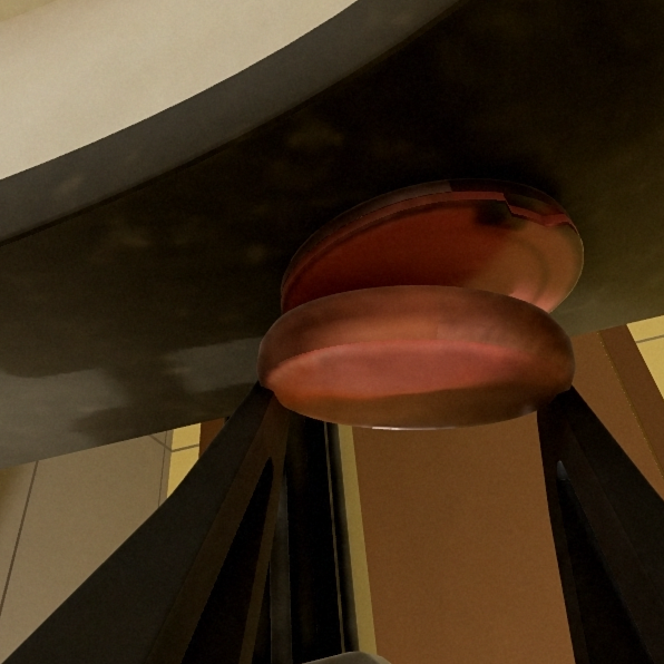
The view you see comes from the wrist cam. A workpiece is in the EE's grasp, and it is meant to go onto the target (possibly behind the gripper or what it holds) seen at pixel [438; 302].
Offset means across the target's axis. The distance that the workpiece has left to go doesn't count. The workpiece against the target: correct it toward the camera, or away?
away
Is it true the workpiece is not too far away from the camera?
Yes
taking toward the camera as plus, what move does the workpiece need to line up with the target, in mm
-5.3 mm
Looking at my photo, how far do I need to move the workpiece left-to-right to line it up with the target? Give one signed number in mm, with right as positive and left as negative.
+6.5 mm
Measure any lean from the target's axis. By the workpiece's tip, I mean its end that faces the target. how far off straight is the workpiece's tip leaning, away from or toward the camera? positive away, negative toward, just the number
-4°
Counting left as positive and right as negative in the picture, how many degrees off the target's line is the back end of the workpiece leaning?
12°
